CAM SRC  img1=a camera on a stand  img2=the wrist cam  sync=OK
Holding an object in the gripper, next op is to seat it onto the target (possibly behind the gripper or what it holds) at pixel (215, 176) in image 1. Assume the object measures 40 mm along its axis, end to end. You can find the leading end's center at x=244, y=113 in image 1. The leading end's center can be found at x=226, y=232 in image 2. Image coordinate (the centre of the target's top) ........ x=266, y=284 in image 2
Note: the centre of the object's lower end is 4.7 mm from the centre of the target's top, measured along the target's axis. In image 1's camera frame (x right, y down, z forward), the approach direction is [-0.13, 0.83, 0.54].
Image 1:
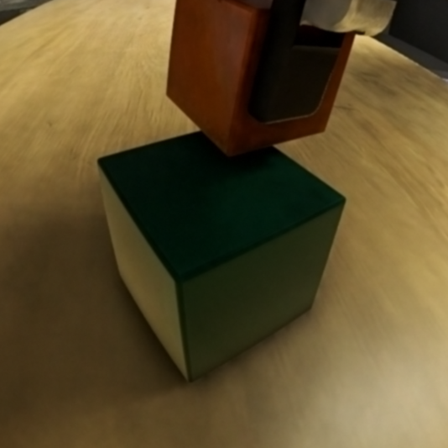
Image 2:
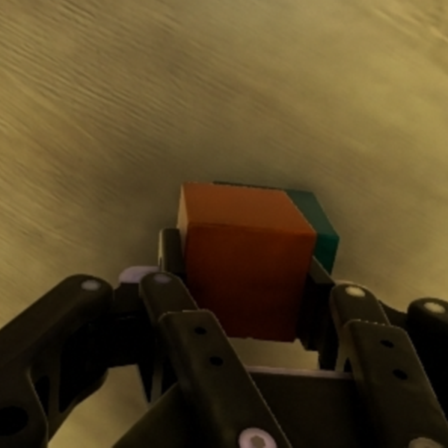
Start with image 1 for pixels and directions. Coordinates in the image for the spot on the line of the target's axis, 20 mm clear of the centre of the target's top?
x=220, y=105

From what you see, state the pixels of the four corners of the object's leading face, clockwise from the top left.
x=164, y=96, x=254, y=83, x=325, y=133, x=227, y=159

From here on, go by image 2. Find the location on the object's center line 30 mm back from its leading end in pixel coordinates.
x=238, y=270

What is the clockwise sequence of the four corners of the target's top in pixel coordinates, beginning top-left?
x=214, y=221, x=341, y=237, x=315, y=343, x=199, y=327

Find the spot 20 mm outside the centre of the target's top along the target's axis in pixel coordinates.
x=273, y=313

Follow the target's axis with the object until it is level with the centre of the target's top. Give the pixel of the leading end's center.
x=225, y=227

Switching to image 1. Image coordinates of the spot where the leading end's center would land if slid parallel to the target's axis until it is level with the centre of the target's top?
x=242, y=126

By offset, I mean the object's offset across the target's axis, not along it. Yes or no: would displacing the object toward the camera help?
Yes

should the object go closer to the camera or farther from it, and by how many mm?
closer to the camera, 30 mm

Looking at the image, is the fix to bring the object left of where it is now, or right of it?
The fix is to bring it left.

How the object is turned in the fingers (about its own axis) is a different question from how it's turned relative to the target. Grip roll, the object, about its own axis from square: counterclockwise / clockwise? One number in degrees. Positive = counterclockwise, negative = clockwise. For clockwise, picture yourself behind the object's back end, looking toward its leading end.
-0.7

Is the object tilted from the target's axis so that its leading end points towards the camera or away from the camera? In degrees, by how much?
Away, 2.6°

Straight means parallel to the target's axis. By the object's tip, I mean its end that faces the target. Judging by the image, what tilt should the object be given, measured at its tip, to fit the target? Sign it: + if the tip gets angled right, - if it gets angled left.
4.7°

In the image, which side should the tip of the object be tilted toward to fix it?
Right

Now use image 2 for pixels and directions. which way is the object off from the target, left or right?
left

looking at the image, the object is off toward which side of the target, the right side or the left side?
the left side
